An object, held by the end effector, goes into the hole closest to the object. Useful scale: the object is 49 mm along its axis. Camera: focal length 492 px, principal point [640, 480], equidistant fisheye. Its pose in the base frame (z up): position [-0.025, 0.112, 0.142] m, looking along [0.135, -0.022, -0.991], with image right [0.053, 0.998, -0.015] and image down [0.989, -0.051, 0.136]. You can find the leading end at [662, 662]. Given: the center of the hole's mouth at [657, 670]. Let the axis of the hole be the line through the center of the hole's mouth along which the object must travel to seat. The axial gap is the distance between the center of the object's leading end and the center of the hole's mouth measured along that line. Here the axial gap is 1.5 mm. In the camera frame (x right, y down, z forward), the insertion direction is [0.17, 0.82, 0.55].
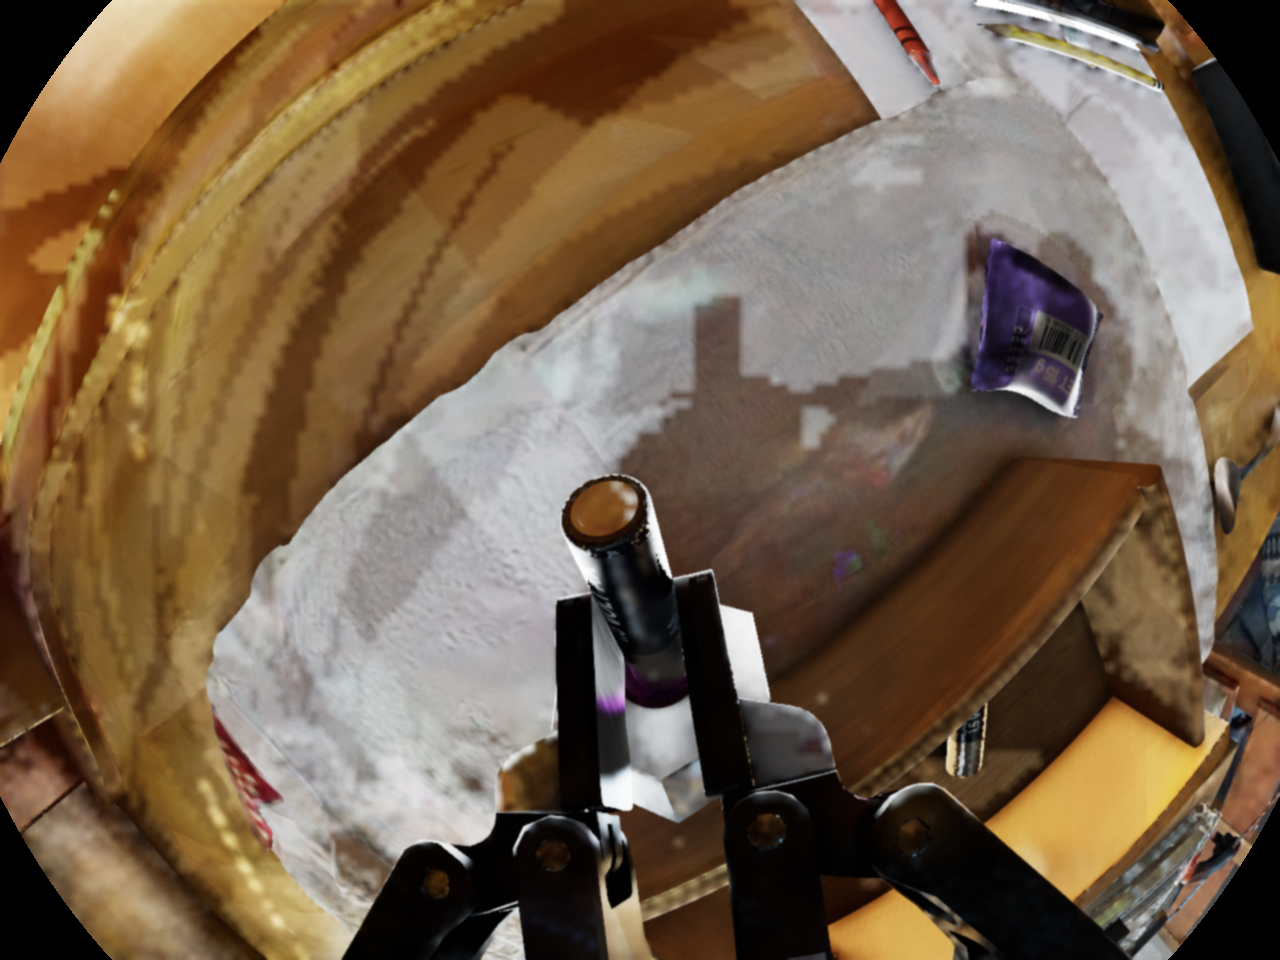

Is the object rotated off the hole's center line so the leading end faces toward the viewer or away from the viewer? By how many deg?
away, 9.5°
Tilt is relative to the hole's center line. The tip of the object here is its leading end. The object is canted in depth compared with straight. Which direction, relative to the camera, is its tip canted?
Away from the camera
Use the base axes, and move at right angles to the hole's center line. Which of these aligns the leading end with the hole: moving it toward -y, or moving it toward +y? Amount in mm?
-y, 1 mm
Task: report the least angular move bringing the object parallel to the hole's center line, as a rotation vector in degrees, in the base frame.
[1, -10, -1]
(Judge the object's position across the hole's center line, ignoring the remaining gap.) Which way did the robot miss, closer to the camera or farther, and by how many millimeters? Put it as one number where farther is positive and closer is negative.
+1 mm
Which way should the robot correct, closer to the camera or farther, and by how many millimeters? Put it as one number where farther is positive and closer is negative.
-1 mm
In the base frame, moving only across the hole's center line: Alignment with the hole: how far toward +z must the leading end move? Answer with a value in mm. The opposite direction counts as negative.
+1
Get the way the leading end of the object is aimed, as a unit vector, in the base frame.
[0.81, 0.12, -0.58]
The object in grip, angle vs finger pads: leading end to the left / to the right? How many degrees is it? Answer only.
left, 1.7°
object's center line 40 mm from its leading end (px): [627, 549]
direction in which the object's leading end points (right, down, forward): [0.17, 0.72, 0.68]
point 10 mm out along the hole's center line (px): [650, 643]
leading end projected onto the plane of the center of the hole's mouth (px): [663, 666]
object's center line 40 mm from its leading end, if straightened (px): [627, 519]
